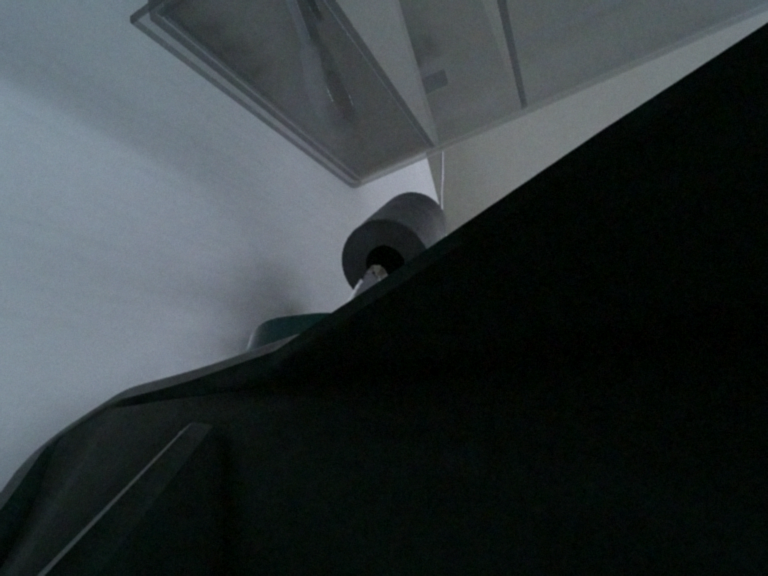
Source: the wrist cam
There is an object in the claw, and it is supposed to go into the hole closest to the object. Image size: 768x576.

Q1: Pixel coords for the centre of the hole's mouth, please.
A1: (384, 265)
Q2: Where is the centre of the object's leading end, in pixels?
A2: (379, 268)
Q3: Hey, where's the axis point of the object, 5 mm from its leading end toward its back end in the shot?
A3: (374, 278)
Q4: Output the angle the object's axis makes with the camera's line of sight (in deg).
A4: 32°
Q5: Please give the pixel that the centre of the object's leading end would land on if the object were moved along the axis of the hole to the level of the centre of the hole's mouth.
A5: (383, 263)
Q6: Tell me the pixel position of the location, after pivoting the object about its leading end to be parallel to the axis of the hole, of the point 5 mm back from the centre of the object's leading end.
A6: (375, 275)
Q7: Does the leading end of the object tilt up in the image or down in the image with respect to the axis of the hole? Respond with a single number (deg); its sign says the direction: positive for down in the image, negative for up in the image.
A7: -9
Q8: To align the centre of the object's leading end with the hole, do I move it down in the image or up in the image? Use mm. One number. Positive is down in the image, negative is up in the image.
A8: 0.3
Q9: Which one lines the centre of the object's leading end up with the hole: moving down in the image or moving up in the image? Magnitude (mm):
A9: down, 0.3 mm
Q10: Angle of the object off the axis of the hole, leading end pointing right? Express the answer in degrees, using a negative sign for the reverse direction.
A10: 1
